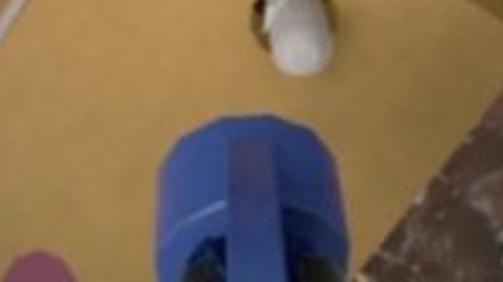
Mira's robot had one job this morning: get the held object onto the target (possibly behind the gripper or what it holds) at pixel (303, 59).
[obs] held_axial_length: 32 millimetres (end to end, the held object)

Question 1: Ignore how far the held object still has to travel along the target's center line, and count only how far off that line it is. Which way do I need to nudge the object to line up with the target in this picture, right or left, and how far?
Right, 9.2 mm
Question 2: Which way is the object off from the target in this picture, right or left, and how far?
Left, 9.2 mm
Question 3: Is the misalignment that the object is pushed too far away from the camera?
No
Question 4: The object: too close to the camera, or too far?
Too close
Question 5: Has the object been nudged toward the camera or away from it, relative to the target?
Toward it
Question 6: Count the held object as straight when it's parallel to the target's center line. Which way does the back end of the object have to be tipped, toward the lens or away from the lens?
Toward the lens
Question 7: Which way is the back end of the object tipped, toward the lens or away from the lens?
Away from the lens
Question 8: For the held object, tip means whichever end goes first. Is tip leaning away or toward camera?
toward
